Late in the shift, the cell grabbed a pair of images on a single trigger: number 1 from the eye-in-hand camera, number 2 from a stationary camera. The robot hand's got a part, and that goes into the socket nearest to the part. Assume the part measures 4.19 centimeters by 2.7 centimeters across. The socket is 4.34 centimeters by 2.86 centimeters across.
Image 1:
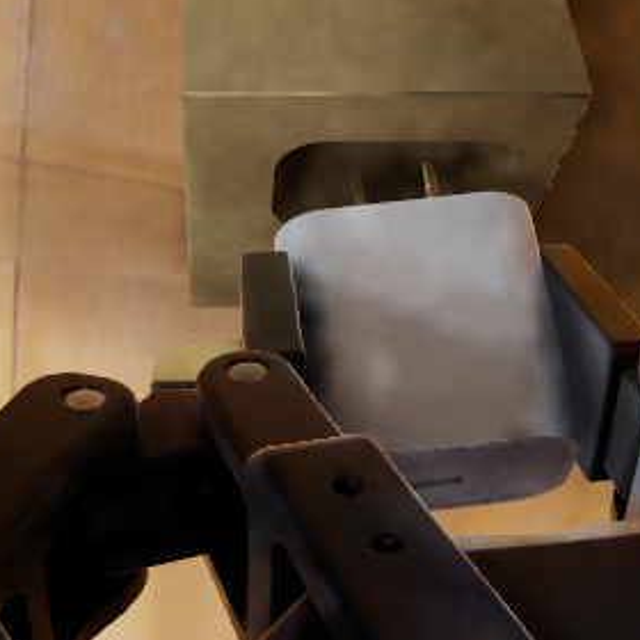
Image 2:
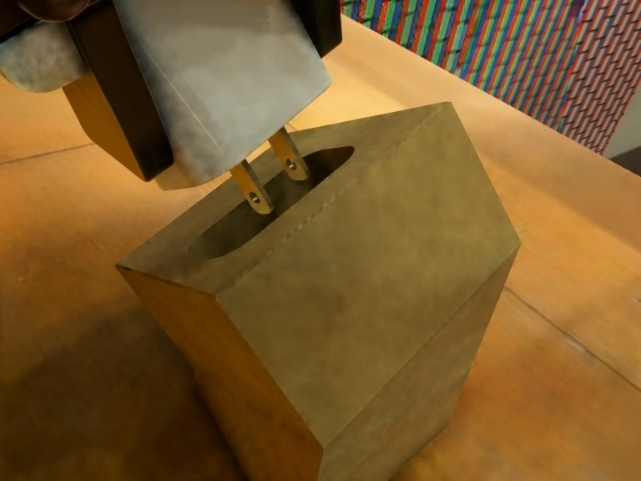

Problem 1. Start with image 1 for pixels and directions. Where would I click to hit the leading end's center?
[392, 170]

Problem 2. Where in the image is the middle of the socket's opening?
[393, 188]

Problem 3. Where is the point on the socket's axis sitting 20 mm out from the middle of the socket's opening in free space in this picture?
[404, 285]

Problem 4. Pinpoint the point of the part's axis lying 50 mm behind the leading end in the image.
[428, 435]

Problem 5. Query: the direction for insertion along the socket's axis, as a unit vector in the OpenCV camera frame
[-0.02, -0.82, 0.57]

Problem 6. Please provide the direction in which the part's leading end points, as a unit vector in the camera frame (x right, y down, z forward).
[-0.02, -0.78, 0.62]

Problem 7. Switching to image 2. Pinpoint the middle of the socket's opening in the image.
[270, 199]

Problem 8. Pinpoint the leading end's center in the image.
[285, 195]

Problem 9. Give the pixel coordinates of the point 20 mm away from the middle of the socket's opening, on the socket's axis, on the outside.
[222, 125]

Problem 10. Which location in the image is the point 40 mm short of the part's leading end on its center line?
[186, 32]

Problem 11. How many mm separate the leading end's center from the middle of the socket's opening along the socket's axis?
0.4 mm

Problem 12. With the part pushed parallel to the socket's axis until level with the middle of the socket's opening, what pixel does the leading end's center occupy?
[286, 196]

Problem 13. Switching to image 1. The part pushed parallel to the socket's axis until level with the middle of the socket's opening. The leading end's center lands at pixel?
[391, 168]

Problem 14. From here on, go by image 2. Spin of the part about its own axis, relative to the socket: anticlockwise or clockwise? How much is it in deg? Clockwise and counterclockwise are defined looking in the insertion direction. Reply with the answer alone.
anticlockwise, 9°

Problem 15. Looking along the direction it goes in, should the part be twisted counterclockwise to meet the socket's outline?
No.

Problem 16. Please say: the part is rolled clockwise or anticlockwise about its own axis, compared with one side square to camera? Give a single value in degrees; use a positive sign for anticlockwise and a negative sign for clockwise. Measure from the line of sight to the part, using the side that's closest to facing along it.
33

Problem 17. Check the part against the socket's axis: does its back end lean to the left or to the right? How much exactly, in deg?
right, 1°

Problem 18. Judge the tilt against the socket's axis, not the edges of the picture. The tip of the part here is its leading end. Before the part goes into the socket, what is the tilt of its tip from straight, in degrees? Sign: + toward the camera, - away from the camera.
-3°

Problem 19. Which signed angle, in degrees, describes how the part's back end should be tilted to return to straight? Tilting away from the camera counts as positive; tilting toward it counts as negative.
+3°

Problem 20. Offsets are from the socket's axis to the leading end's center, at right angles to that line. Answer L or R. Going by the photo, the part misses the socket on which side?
R

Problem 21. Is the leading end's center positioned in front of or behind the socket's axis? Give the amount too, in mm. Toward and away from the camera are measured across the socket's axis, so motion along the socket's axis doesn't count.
in front, 5.3 mm

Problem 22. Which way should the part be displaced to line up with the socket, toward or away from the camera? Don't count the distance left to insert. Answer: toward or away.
away

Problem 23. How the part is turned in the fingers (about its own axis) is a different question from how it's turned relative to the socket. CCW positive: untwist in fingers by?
-9°

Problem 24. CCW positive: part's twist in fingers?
+9°
